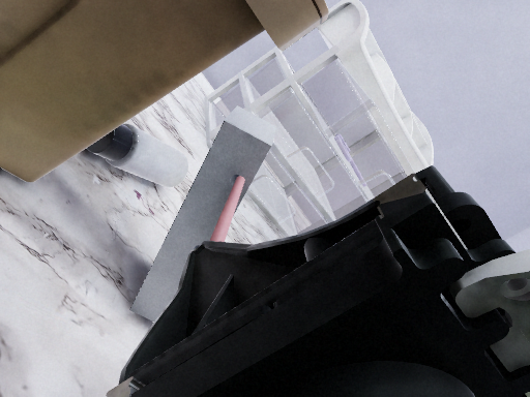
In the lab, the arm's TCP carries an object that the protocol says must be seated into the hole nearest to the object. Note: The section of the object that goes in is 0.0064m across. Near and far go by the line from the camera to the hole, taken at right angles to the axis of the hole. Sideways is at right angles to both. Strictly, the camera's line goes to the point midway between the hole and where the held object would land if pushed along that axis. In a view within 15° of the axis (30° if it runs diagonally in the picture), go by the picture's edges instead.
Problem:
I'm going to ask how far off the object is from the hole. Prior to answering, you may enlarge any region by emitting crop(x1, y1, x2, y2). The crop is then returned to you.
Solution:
crop(190, 130, 300, 240)
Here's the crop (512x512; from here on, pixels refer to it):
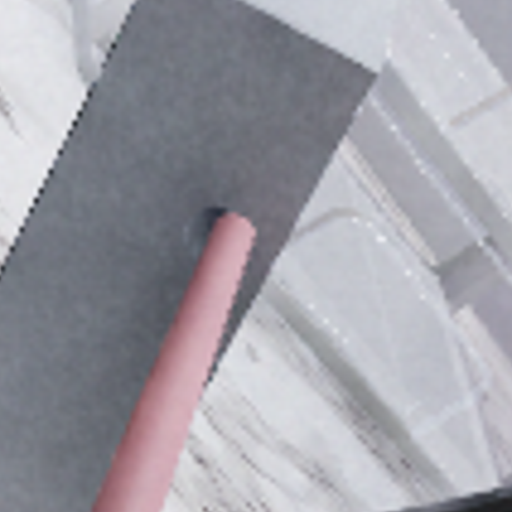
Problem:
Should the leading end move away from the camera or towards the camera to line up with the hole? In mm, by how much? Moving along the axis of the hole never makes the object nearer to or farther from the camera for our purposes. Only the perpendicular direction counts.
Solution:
3.0 mm away
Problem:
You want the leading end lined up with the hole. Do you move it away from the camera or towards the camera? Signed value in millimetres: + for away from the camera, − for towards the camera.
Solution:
3.0
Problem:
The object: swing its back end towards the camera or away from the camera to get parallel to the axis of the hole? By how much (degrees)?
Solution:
25.2° towards
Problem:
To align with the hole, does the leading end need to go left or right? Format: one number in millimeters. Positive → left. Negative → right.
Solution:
1.5
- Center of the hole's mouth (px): (216, 237)
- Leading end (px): (235, 226)
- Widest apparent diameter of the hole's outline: 64 px
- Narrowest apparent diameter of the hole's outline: 60 px
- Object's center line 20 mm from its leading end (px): (189, 347)
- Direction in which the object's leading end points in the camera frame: [0.21, -0.67, 0.72]
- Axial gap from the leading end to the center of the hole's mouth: 3.0 mm
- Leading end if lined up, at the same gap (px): (213, 245)
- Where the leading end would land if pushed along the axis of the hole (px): (238, 219)
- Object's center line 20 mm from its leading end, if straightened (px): (214, 281)
